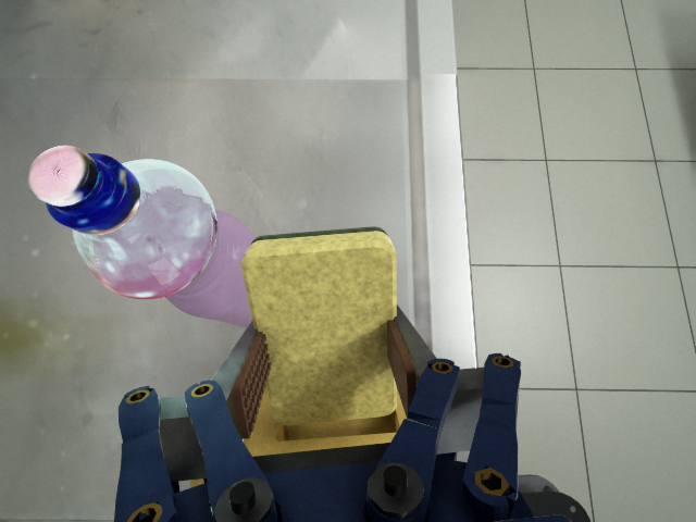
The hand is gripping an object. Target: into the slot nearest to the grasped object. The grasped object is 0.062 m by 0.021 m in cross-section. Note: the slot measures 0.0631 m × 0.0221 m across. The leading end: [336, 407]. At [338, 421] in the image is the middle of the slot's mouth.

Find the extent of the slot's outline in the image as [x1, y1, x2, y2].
[274, 404, 401, 441]

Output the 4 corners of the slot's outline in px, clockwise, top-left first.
[282, 412], [394, 404], [401, 431], [274, 441]

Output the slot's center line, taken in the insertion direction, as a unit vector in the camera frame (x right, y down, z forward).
[0.07, 0.98, 0.21]

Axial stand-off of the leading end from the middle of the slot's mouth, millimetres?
7 mm

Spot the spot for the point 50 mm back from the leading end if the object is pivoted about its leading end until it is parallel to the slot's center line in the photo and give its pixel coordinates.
[328, 318]

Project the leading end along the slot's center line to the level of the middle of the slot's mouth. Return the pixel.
[337, 419]

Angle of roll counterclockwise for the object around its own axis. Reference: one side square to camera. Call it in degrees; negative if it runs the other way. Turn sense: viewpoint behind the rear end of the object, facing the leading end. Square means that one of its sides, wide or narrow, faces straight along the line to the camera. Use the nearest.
-3.0

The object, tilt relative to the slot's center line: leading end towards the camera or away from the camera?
Away

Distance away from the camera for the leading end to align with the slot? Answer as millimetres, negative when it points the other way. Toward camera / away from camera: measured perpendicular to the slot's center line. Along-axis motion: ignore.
-2

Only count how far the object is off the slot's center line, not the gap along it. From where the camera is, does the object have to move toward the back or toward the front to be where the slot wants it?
front
